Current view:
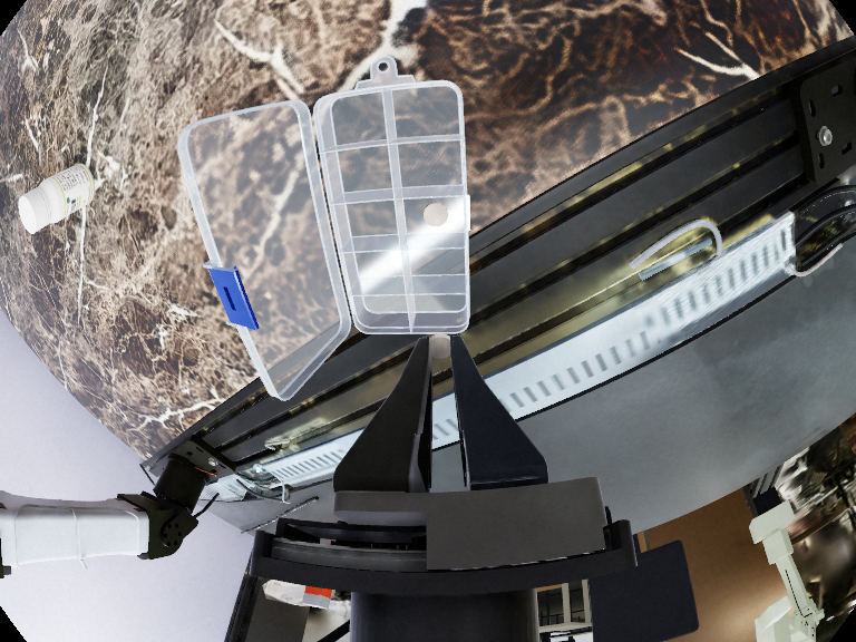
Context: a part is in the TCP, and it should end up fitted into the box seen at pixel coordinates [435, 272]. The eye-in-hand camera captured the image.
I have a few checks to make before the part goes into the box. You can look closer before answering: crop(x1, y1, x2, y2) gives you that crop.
crop(340, 180, 530, 370)
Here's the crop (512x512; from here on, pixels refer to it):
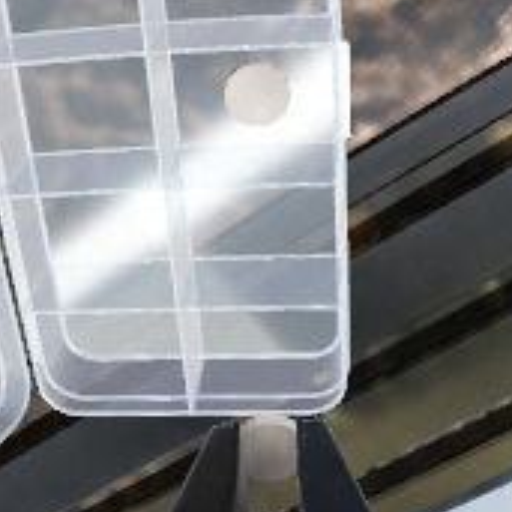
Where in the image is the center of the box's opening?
x=255, y=248
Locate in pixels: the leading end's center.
x=269, y=438
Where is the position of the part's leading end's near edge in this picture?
x=273, y=409
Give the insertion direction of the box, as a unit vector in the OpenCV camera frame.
[0.09, -0.59, 0.80]
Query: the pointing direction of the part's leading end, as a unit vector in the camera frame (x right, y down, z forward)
[0.00, -0.59, 0.81]
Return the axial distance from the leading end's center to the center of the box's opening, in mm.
30.9
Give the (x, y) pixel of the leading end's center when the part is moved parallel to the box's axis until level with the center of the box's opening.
x=279, y=333
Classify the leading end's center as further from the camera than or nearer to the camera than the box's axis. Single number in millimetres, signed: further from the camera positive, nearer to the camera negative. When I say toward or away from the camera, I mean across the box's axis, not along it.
17.5
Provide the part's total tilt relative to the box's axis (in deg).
5
